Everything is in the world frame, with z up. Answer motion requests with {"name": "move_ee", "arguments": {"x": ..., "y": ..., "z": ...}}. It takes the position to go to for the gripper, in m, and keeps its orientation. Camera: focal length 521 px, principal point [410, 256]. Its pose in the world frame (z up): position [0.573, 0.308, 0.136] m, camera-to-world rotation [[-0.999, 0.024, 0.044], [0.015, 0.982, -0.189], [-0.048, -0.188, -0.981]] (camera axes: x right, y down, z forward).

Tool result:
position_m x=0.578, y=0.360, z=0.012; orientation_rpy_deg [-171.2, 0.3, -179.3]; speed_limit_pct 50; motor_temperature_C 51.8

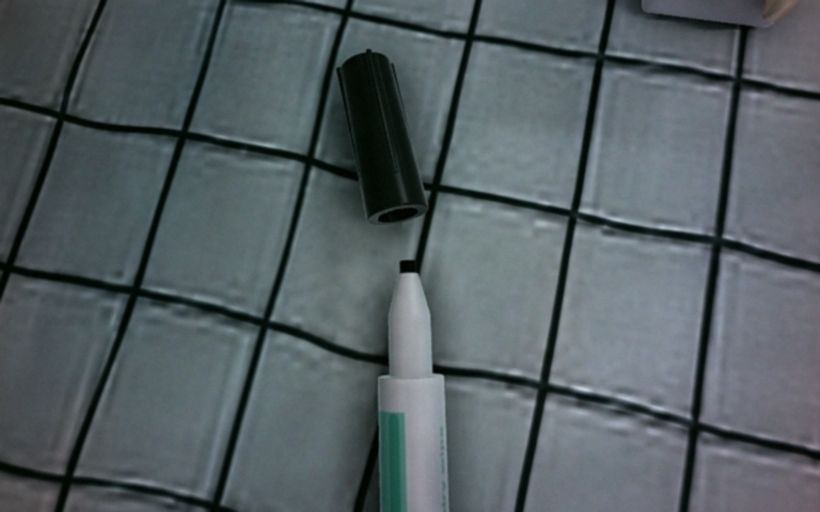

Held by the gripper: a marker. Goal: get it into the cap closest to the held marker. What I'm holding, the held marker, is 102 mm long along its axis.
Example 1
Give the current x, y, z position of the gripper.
x=0.578, y=0.360, z=0.012
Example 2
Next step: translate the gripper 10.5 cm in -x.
{"name": "move_ee", "arguments": {"x": 0.473, "y": 0.360, "z": 0.012}}
